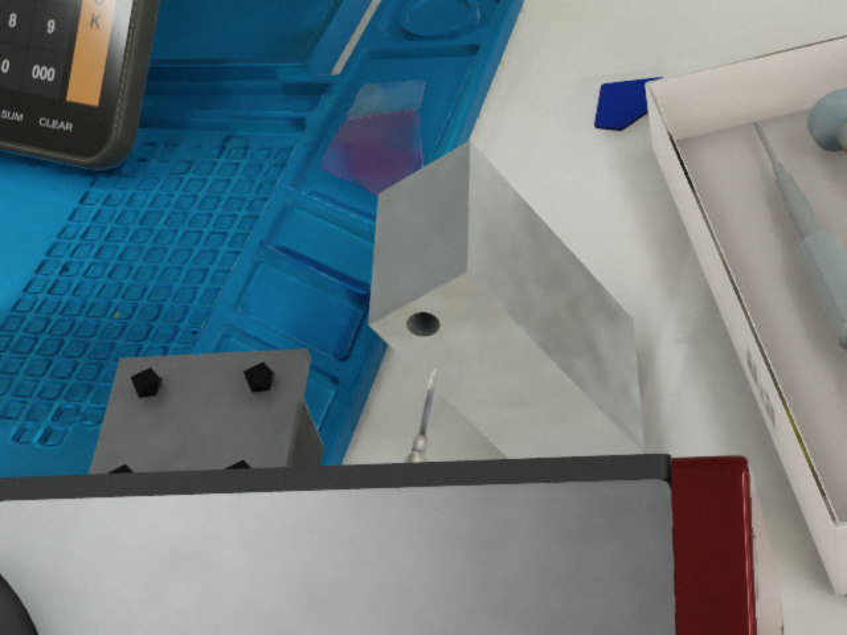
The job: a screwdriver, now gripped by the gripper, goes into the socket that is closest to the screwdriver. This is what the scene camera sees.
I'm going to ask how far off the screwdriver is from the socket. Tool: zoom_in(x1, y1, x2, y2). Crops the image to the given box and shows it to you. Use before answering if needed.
zoom_in(300, 290, 500, 490)
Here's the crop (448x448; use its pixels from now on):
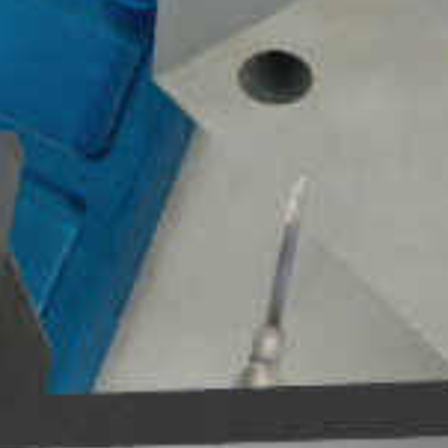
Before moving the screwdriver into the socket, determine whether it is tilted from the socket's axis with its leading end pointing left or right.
right
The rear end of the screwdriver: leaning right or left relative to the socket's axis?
left
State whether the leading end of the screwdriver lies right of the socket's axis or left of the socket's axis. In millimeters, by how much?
right, 3 mm
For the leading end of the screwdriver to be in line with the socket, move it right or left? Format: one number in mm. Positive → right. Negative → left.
-3
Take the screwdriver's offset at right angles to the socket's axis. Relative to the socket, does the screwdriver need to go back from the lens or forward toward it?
Forward toward the lens, 3 mm.
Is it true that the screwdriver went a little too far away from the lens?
Yes
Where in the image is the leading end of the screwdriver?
[301, 179]
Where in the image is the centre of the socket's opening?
[275, 78]
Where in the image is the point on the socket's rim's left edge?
[237, 76]
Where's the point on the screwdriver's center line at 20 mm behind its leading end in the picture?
[271, 332]
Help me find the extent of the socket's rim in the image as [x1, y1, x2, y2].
[238, 50, 312, 105]
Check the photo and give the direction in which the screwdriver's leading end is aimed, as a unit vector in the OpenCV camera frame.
[0.14, -0.67, 0.73]
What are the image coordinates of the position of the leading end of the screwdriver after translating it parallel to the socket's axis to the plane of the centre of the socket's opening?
[304, 103]
